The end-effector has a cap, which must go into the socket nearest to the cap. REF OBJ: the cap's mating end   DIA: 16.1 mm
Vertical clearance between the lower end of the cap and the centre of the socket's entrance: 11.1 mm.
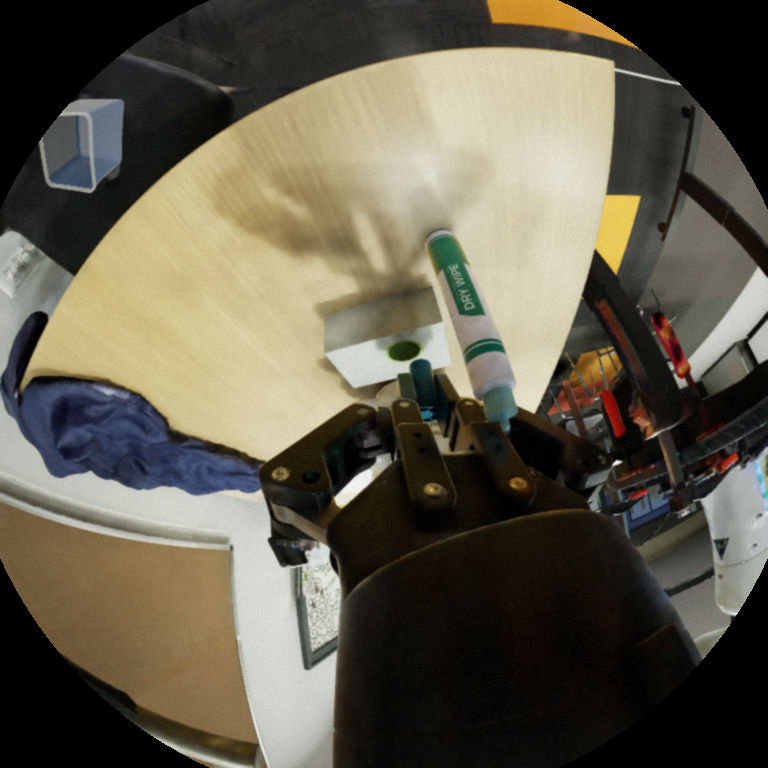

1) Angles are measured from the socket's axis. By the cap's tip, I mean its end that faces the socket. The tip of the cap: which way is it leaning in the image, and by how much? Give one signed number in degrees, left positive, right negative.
-5°

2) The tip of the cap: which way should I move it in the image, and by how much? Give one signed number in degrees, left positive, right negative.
5°

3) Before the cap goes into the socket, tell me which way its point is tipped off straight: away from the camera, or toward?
Away

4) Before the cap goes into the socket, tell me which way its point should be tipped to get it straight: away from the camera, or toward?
Toward

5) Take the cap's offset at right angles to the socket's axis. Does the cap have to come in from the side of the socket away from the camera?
Yes

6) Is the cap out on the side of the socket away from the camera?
Yes

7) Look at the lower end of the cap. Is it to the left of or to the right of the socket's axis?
right

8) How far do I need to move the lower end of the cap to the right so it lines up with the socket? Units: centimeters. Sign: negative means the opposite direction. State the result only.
-0.84

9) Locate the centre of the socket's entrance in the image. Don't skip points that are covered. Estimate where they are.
(404, 351)

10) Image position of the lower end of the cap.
(420, 365)

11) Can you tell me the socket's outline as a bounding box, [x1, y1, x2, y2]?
[388, 341, 420, 360]

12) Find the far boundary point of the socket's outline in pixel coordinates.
(406, 360)

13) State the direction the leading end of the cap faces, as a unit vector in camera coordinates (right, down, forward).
[0.01, -0.81, 0.58]

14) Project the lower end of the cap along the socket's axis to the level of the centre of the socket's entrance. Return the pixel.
(417, 351)
